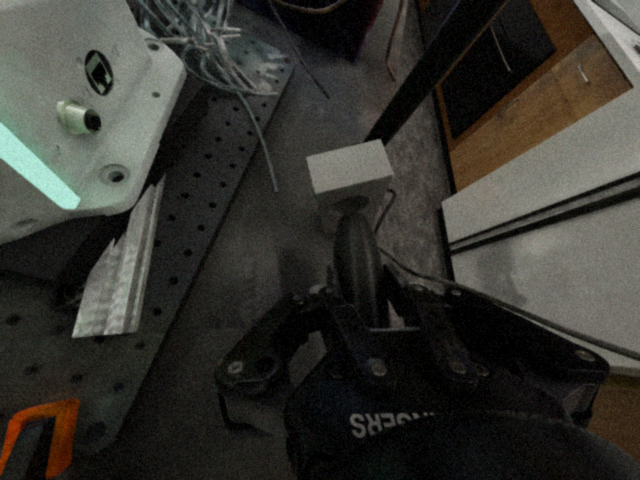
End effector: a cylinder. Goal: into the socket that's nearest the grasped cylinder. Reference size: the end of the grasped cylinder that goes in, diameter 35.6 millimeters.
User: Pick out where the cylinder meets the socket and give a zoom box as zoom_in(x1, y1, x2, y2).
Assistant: zoom_in(230, 170, 430, 370)
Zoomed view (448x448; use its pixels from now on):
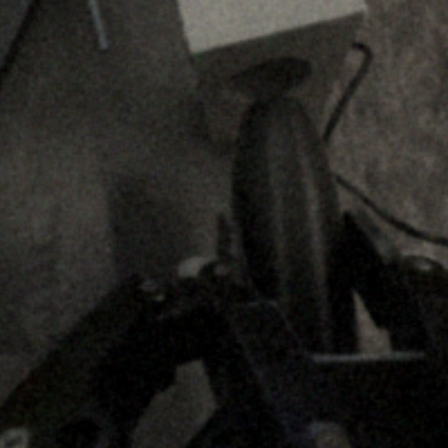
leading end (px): (274, 109)
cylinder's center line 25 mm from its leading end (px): (280, 169)
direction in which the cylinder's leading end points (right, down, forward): [-0.04, -0.93, 0.36]
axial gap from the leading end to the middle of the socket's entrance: 11.8 mm
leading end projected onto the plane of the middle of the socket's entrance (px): (266, 82)
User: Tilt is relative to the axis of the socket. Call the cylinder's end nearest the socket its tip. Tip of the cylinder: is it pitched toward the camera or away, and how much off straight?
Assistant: Away, 6°
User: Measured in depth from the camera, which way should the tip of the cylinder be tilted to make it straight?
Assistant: Toward the camera
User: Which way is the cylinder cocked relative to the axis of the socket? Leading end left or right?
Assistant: right
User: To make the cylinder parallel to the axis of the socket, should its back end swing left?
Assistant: no
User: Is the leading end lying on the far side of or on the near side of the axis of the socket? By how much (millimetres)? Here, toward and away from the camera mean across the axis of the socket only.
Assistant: Hard to tell from this view: somewhere between 7.0 mm to the near side and 3.0 mm to the far side. A closer look or another angle would help.
